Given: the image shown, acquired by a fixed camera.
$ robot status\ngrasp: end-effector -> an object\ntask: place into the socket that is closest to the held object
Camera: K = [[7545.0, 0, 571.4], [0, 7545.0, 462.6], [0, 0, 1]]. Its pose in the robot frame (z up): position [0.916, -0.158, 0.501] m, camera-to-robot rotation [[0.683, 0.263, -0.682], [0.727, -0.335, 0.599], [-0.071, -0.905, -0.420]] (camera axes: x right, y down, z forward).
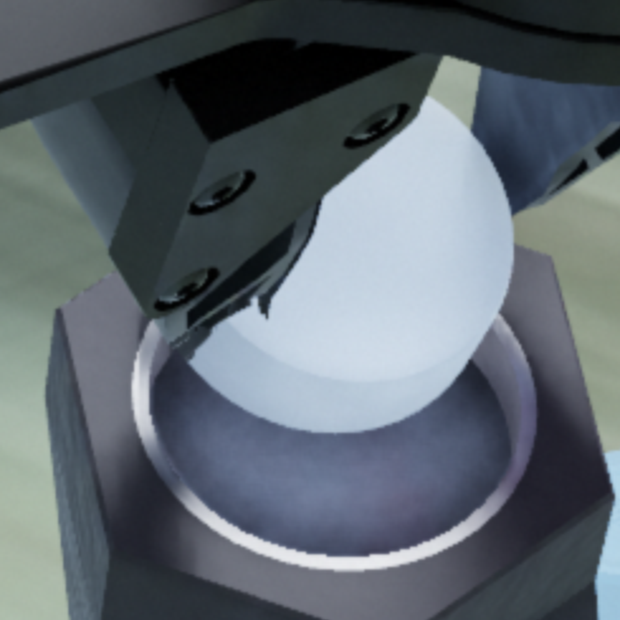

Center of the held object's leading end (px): (318, 273)
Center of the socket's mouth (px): (335, 399)
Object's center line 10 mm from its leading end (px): (343, 231)
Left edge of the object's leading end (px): (150, 230)
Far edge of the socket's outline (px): (361, 249)
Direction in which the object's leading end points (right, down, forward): [-0.26, 0.36, 0.89]
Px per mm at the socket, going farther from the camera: 8.8
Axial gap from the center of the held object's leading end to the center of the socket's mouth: 5.1 mm
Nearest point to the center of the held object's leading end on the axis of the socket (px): (341, 368)
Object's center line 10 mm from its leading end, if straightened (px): (329, 210)
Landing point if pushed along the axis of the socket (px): (312, 304)
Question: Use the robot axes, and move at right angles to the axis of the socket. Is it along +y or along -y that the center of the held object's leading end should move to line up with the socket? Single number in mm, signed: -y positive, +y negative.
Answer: 4.7
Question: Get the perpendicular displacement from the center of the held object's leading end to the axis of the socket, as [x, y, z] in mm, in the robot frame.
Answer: [7.8, -4.7, -5.9]
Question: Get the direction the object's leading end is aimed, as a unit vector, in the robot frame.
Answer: [-0.69, 0.22, -0.69]
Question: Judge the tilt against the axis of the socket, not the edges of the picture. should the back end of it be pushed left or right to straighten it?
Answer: left
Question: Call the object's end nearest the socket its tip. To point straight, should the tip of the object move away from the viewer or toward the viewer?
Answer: toward
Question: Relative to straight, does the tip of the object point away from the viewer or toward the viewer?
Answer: away
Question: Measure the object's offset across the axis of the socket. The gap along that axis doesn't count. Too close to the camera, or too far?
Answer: Too far.
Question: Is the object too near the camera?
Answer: No
